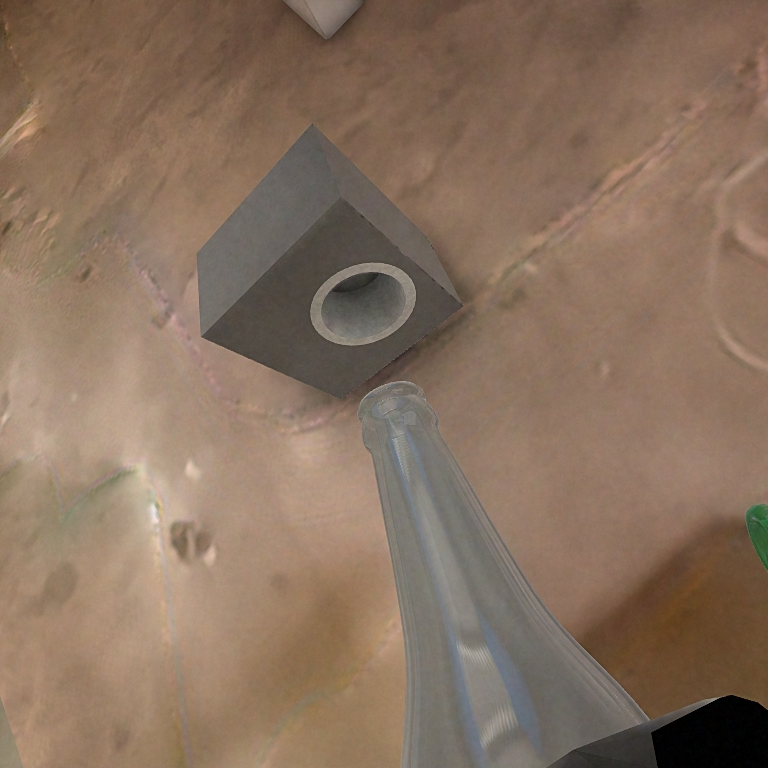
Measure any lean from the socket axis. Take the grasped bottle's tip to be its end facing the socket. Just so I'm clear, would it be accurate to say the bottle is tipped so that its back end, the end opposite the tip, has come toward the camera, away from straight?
No
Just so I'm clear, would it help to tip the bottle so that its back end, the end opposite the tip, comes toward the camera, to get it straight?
Yes
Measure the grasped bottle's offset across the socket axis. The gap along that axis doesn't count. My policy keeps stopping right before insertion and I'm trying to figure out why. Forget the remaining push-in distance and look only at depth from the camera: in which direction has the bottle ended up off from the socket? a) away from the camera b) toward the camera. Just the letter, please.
a
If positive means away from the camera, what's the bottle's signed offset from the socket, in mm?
+17.9 mm
